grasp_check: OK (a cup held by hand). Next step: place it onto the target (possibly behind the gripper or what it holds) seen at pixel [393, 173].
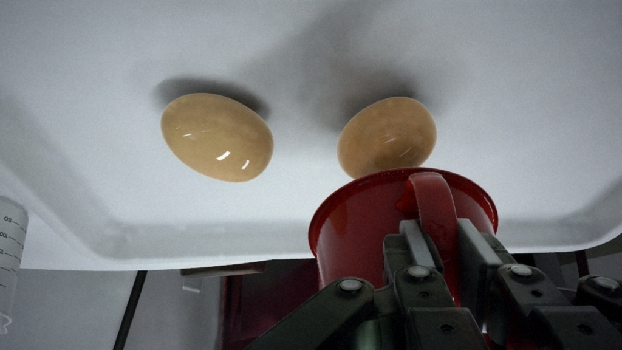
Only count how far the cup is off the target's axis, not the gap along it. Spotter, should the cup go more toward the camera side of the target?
No
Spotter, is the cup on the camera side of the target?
Yes
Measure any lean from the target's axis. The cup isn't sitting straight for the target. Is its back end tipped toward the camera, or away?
Toward
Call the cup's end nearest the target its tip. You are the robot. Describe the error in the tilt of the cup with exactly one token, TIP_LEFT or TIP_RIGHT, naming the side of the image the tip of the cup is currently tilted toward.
TIP_LEFT
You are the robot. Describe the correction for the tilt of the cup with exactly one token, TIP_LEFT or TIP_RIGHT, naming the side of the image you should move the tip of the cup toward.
TIP_RIGHT
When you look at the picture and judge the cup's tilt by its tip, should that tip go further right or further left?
The tip should go further right.
